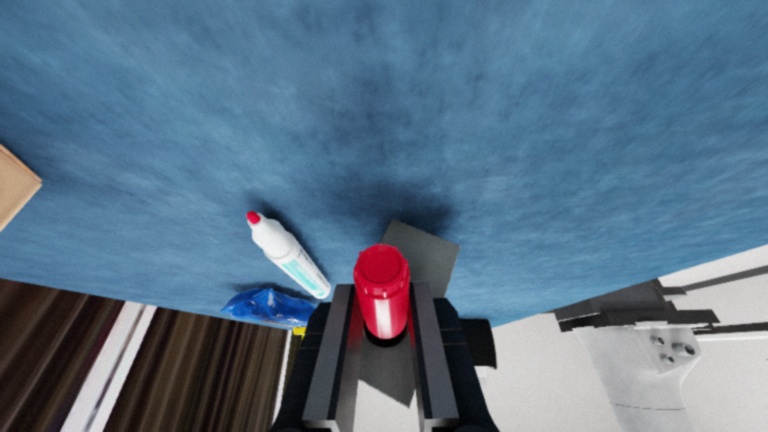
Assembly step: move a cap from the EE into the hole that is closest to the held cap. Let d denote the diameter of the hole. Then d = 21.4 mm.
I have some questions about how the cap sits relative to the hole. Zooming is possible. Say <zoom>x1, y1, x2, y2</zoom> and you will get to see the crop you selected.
<zoom>330, 250, 470, 390</zoom>
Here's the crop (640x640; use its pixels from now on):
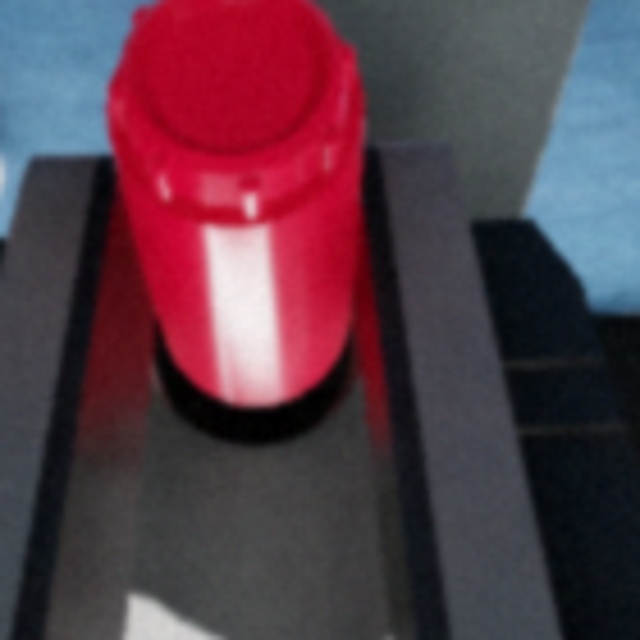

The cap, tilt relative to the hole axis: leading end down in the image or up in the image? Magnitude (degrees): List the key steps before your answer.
Leading end at (255, 304)
30 mm back along its center line: (241, 160)
If it were straight, that would be at (262, 242)
The difference has a component of 83.4 px up in the image
At about 15.4 px/mm, that's 83.4 / 15.4 = 5.4 mm
Its rear end leans asin(5.4 / 30) = 10° that way, so its leading end points down in the image
So: down, 10°

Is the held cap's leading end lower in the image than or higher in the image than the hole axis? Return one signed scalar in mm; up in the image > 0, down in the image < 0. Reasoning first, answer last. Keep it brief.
Leading end at (255, 304), hole at (254, 312)
Gap along the axis ≈ 2.6 mm
Pushed straight in, it lands at (255, 307)
Its miss has a component of 4.5 px up in the image
Scale that way ≈ 11.81 px/mm
Offset = 4.5 / 11.81 = 0.4 mm
So: 0.4

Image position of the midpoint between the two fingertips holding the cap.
(247, 310)

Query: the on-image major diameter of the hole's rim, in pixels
254 px

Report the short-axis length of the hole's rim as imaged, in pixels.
234 px

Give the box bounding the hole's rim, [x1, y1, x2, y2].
[137, 192, 371, 446]

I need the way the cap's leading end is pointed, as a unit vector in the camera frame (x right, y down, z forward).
[0.04, 0.65, 0.76]

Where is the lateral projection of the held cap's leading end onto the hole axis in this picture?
(255, 308)
